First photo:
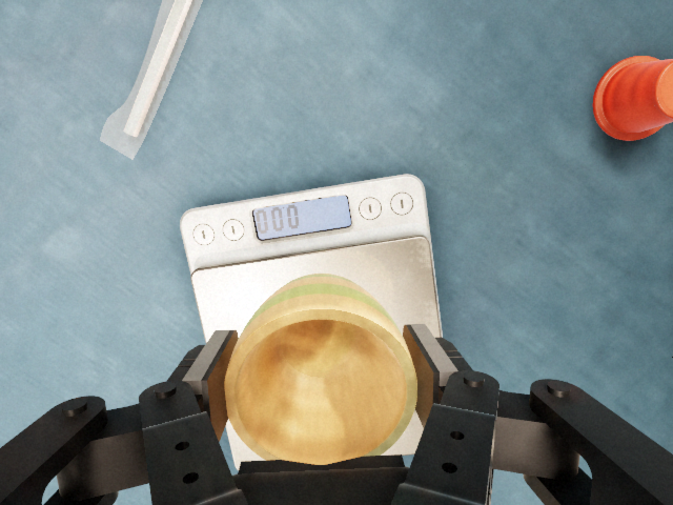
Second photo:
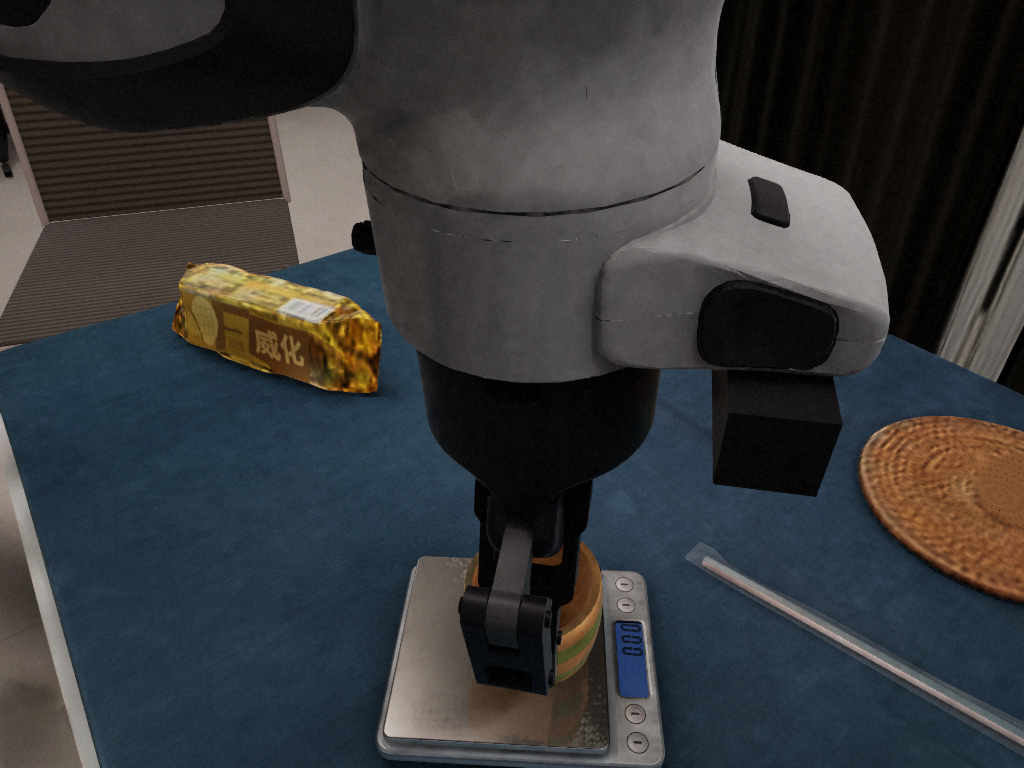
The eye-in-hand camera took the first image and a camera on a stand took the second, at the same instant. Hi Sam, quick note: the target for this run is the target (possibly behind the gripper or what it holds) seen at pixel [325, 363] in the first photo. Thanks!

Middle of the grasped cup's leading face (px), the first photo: x=321, y=327
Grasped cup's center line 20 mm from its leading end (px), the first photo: x=321, y=353
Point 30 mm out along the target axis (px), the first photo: x=319, y=401
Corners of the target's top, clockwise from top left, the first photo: x=187, y=269, x=430, y=233, x=456, y=451, x=235, y=474
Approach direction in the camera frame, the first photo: [0.05, -0.21, 0.98]
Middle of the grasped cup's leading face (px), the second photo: x=541, y=637
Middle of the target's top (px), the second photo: x=502, y=640
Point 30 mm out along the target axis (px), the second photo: x=501, y=600
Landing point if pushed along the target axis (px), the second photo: x=541, y=645
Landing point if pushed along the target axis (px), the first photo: x=322, y=322
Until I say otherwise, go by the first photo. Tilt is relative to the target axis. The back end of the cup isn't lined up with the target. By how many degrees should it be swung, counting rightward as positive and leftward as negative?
-6°
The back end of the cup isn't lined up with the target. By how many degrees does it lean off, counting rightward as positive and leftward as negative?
+6°
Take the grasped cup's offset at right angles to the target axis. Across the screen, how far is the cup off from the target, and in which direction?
5 mm to the left
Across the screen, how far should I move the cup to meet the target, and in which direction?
5 mm to the right
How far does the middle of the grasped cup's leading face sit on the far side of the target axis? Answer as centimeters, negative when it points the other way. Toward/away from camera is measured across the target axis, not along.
-1.8
